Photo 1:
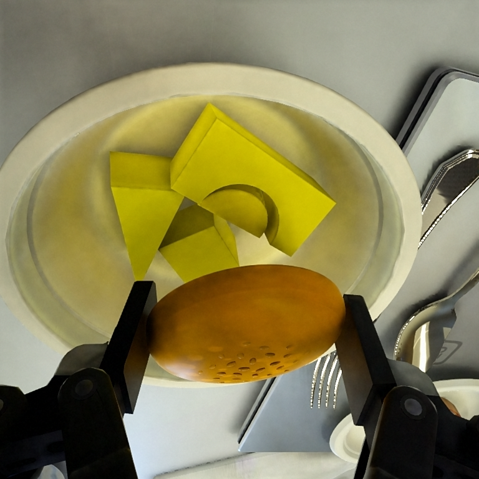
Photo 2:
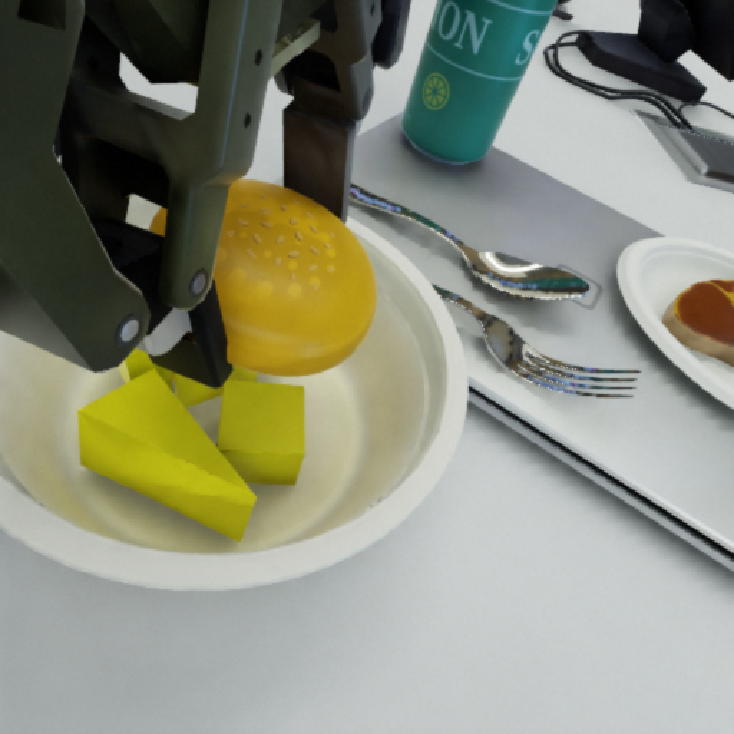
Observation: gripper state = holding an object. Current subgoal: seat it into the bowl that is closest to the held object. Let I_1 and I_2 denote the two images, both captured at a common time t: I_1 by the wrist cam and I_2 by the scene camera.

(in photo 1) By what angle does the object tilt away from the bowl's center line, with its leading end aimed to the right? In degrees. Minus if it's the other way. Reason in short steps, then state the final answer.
Leading end at (244, 318)
10 mm back along its center line: (248, 345)
If it were straight, that would be at (247, 342)
The difference has a component of 0.7 px to the right
At about 2.91 px/mm, that's 0.7 / 2.91 = 0.2 mm
Its back end leans asin(0.2 / 10) = 1° that way, so its leading end points to the left
Answer: -1

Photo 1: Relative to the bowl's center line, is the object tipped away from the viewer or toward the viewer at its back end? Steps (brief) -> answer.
If it were straight, the object would be seen about 52° from end-on
It's seen about 64° from end-on
Its back end leans 64 - 52 = 12° away from the viewer, so its leading end points toward the viewer
Answer: Away

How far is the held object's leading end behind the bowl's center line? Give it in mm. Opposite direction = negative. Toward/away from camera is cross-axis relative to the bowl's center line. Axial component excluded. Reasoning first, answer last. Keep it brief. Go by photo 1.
Photo 1: leading end at (244, 318), bowl at (216, 283)
Photo 2: leading end at (267, 280), bowl at (234, 323)
Let g be the gap along the axis, d the offset away from photo 1's camera, and s the offset to the right in photo 1
s ≈ 9.1 mm
In photo 1 it looks 13.6 mm out along the axis: 0.73 g + 0.69 d - 0.03 s = 13.6
In photo 2 it looks 8.9 mm across the axis (right is positive): 0.93 d + 0.37 s = 8.9
Solving: g = 13.4 mm, d = 5.9 mm
Answer: 5.9

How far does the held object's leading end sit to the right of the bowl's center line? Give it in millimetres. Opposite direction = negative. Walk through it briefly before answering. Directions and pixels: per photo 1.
Leading end at (244, 318), bowl at (216, 283)
Gap along the axis ≈ 13.5 mm
Pushed straight in, it lands at (240, 291)
Its miss has a component of 23.6 px to the right
Scale that way ≈ 2.59 px/mm
Offset = 23.6 / 2.59 = 9.1 mm
Answer: 9.1

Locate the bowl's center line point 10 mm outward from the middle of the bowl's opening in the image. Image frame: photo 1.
(217, 303)

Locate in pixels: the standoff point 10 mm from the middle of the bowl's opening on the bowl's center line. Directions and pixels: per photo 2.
(235, 300)

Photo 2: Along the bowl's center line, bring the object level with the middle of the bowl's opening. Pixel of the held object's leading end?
(263, 311)
